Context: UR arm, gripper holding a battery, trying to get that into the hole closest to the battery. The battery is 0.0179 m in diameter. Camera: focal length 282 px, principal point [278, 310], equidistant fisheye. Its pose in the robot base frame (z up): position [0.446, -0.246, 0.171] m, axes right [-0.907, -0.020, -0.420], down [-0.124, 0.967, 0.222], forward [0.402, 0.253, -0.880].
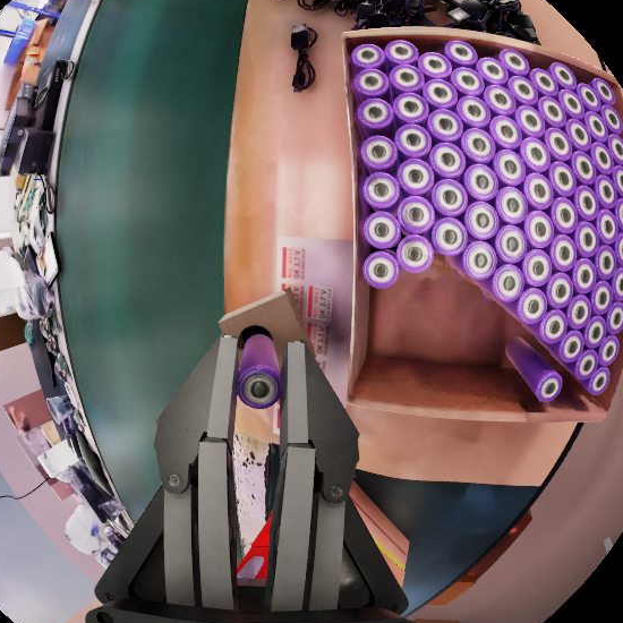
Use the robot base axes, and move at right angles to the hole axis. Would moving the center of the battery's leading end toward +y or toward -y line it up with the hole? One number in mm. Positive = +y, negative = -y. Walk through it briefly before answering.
Move to the right ≈ -2.6 mm, along [-0.88, -0.01, -0.47]
Move toward the bottom of the picture ≈ -2.2 mm, along [-0.07, 0.99, 0.11]
y: -2.6 × -0.01 + -2.2 × 0.99 = -2.2 mm
Final answer: -2.2
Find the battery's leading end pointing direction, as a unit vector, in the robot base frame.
[0.47, 0.14, -0.87]
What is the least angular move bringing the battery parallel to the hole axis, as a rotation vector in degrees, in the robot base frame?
[-1, 0, 0]
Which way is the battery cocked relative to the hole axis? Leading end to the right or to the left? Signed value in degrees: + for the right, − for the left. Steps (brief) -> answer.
Leading end at [259, 348]
50 mm back along its center line: [259, 376]
If it were straight, that would be at [258, 377]
The difference has a component of 0.5 px to the right
At about 2.32 px/mm, that's 0.5 / 2.32 = 0.2 mm
Its tail end leans asin(0.2 / 50) = 0° that way
Final answer: 0
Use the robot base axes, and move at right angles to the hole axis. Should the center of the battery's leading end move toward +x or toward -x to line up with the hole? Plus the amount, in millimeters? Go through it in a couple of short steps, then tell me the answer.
Move to the right ≈ -2.6 mm, along [-0.88, -0.01, -0.47]
Move toward the bottom of the picture ≈ -2.2 mm, along [-0.07, 0.99, 0.11]
x: -2.6 × -0.88 + -2.2 × -0.07 = 2.4 mm
Final answer: +x, 2.4 mm
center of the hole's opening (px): [255, 342]
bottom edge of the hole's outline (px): [255, 359]
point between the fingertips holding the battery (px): [260, 362]
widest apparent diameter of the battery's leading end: 30 px
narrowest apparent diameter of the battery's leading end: 29 px
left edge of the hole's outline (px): [237, 342]
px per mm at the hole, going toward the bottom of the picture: 1.6
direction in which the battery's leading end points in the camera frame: [-0.06, -0.11, 0.99]
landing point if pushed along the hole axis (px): [259, 346]
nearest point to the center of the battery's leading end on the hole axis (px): [255, 344]
